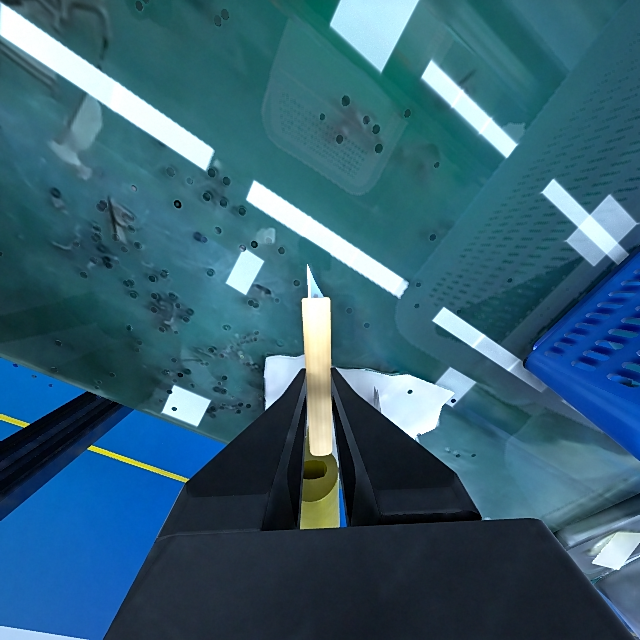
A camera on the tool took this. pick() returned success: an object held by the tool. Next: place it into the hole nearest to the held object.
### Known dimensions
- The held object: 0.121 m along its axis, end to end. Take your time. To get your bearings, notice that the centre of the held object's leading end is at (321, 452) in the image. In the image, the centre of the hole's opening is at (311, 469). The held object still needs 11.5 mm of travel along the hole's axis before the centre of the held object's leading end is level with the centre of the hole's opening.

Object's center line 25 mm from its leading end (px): (320, 420)
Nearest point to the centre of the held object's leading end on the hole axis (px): (310, 457)
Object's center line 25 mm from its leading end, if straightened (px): (319, 423)
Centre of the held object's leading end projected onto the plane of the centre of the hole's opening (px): (321, 464)
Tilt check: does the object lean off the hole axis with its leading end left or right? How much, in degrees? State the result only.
2° left
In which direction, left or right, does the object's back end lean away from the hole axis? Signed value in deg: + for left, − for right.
-2
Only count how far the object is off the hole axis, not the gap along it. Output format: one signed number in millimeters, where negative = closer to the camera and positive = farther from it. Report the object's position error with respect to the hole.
2.3
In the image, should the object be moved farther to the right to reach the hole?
No
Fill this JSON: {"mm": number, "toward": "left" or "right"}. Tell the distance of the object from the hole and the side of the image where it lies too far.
{"mm": 7.2, "toward": "right"}
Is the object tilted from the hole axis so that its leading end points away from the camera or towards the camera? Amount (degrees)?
5° towards
